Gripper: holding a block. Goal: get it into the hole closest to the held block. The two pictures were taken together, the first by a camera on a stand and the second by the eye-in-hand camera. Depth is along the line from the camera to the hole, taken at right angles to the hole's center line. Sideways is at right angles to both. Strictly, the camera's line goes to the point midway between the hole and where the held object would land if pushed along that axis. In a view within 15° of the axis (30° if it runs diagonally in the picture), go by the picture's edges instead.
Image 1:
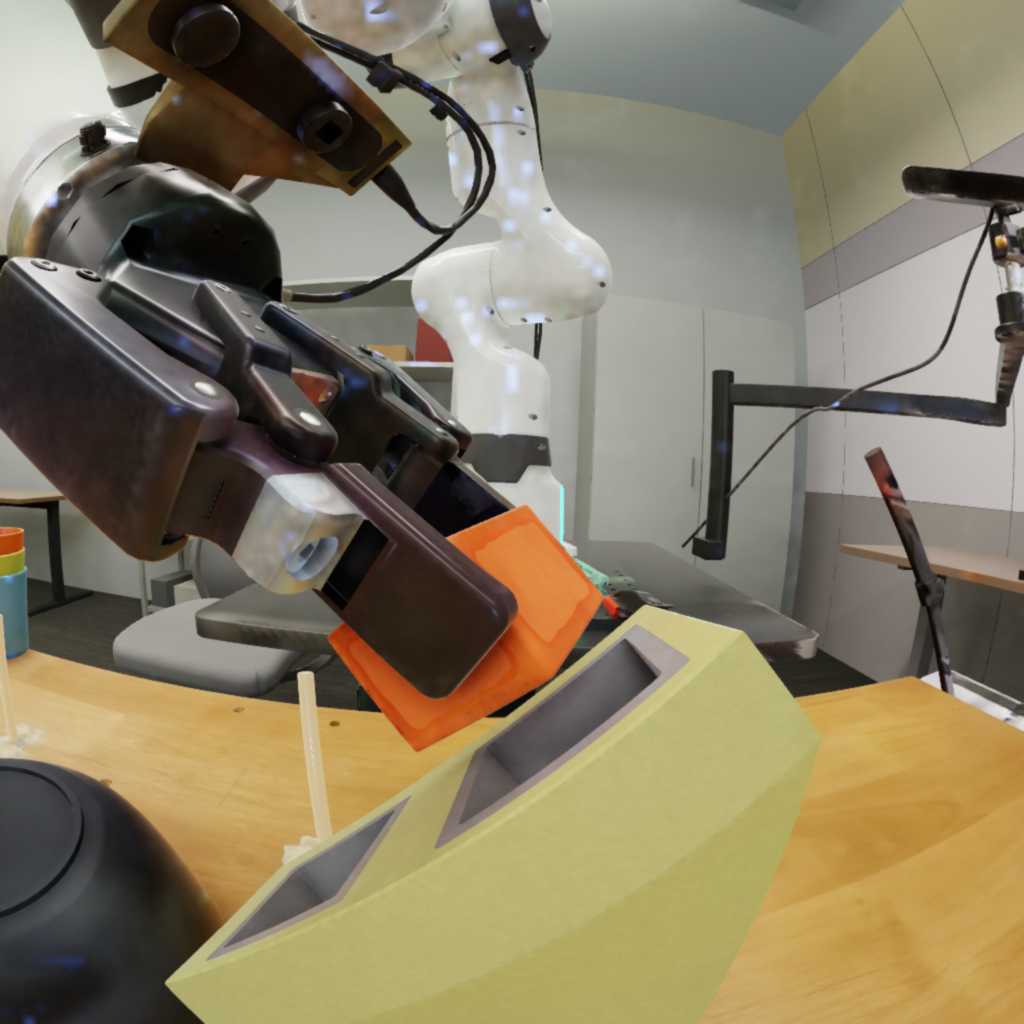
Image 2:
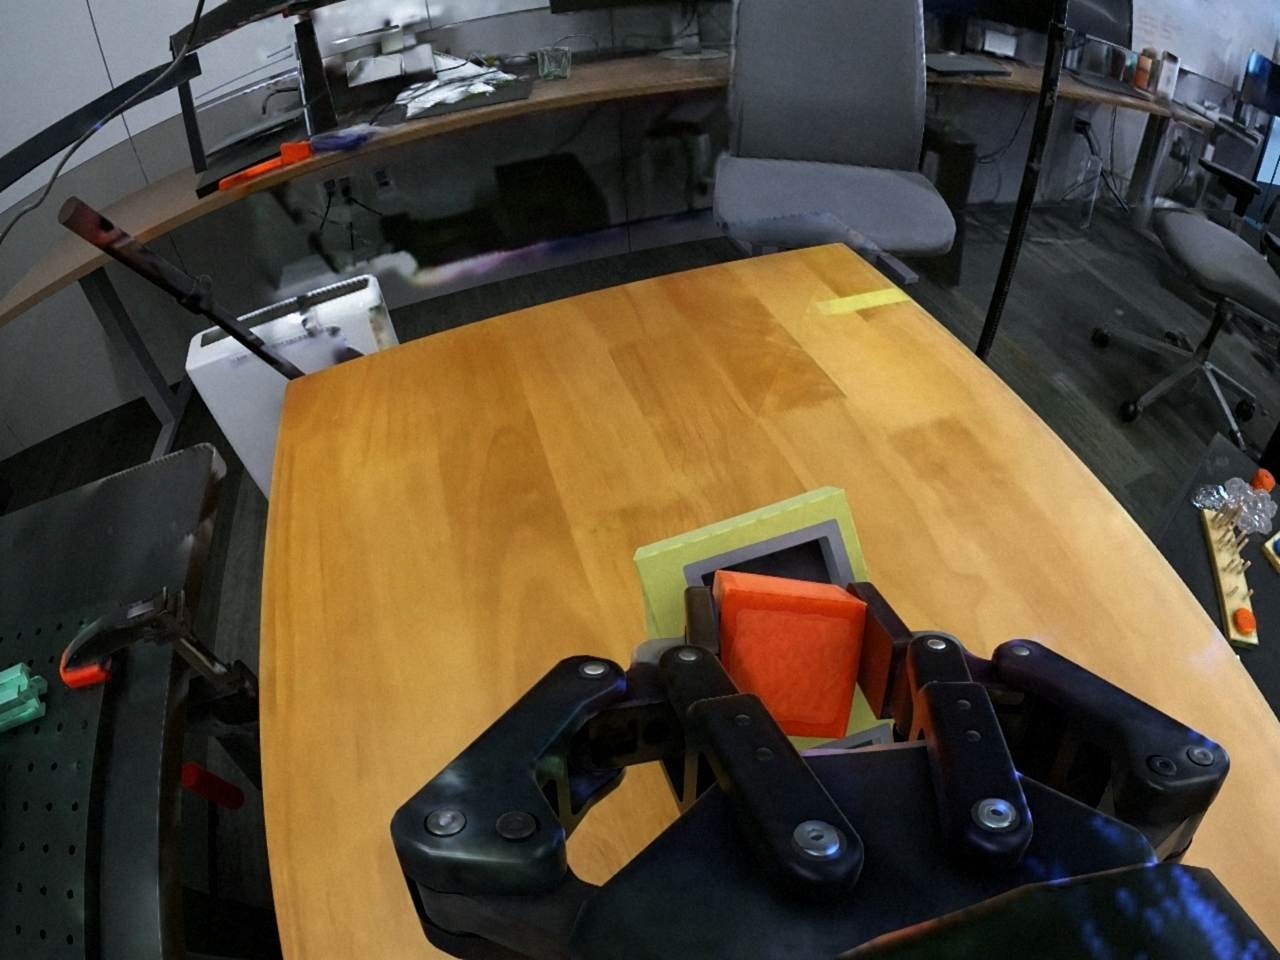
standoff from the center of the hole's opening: 1.11 cm
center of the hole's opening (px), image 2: (783, 617)
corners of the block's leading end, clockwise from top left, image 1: (490, 674), (606, 597), (557, 676), (415, 755)
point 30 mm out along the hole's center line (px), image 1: (457, 601)
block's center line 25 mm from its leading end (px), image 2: (785, 663)

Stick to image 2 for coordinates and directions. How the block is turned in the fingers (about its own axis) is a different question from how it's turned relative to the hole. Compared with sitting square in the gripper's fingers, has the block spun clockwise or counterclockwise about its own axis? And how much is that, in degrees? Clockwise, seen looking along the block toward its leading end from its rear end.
clockwise, 6.7°
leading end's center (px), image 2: (768, 639)

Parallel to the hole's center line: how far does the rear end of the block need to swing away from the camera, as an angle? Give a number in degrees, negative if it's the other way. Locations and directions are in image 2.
+1.0

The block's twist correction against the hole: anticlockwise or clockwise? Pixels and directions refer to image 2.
The twist correction is anticlockwise.

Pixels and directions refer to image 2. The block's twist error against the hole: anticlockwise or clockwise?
The twist error is clockwise.
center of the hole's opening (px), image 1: (557, 719)
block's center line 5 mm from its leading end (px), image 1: (500, 656)
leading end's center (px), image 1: (515, 675)

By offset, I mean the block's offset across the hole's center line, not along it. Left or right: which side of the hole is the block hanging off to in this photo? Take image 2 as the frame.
left

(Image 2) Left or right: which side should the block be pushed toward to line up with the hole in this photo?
right
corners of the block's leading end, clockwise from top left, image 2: (715, 569), (838, 582), (817, 704), (696, 694)
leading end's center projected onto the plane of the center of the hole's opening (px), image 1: (550, 714)
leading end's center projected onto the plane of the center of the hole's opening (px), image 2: (763, 629)
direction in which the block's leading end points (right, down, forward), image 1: [0.62, 0.78, -0.10]

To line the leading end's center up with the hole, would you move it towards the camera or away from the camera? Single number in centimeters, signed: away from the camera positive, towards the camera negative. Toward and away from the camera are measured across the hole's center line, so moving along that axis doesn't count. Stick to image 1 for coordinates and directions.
-0.72

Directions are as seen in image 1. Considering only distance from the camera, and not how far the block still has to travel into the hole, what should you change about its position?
Move it closer to the camera

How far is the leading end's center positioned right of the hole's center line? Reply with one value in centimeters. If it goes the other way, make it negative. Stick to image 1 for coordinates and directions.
-0.04
